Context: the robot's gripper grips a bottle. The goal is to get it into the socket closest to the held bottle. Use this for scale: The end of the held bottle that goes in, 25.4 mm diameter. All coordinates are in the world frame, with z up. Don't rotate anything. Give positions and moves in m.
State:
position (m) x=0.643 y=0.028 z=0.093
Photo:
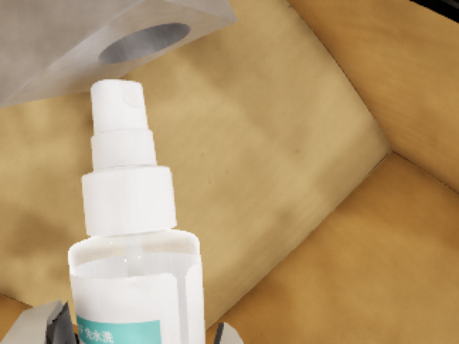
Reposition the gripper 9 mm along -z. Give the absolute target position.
x=0.643 y=0.028 z=0.084
